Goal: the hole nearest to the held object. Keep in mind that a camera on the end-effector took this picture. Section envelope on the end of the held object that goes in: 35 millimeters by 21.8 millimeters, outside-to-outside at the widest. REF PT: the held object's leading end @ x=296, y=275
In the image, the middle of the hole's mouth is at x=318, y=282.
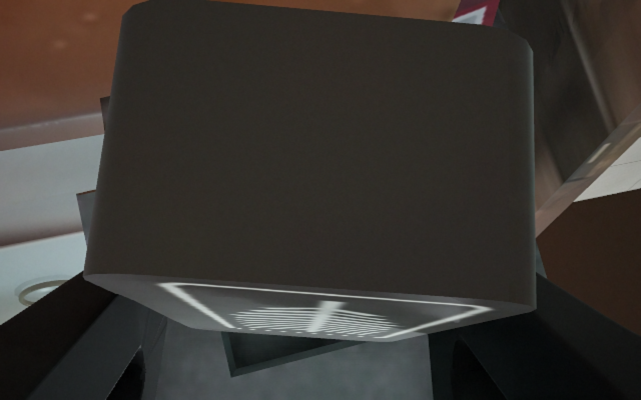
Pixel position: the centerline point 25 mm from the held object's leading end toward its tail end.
x=298, y=253

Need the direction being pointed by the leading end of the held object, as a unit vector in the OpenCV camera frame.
[-0.05, 0.24, 0.97]

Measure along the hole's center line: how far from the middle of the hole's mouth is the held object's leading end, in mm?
Can't tell exactly from nearly end-on: roughly 1 to 15 mm. A side view would help.

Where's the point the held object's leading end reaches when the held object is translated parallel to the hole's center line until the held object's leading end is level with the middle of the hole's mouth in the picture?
x=295, y=276

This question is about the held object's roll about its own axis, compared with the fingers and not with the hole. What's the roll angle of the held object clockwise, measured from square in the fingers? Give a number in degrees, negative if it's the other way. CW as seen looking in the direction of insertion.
+1

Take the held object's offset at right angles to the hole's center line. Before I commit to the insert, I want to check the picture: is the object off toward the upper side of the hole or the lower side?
It's off toward the upper side in the picture.

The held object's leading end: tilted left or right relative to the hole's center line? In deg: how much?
1° right

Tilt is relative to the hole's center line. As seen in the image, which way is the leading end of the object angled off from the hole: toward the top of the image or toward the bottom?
bottom

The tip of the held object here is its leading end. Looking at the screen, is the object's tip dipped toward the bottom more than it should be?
Yes

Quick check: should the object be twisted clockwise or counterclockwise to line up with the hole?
counterclockwise

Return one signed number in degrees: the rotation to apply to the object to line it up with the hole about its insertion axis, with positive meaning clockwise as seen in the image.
-18
